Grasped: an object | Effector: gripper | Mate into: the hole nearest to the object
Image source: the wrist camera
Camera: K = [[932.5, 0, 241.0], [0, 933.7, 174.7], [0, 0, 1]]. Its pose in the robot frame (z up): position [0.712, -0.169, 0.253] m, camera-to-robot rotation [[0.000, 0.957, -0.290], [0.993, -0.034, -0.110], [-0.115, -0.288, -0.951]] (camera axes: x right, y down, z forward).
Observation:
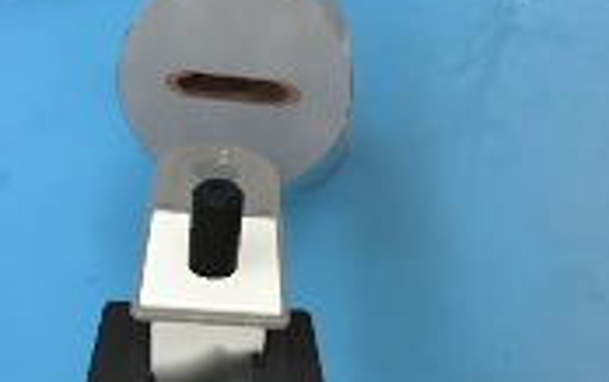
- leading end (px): (217, 145)
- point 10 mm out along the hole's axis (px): (227, 112)
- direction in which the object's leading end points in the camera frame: [0.00, -0.49, 0.87]
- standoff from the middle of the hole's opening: 23 mm
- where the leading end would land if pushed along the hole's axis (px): (232, 87)
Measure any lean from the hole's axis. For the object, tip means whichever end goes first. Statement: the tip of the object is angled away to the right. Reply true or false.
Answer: false
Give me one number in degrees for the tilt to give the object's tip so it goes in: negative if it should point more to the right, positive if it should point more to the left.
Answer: -5°
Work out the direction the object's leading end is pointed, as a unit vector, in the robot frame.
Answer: [-0.72, -0.08, -0.69]
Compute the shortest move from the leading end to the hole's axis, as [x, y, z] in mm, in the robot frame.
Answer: [0.2, 0.1, -0.2]
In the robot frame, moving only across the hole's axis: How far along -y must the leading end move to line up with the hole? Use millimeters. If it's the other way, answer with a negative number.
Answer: 0
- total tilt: 5°
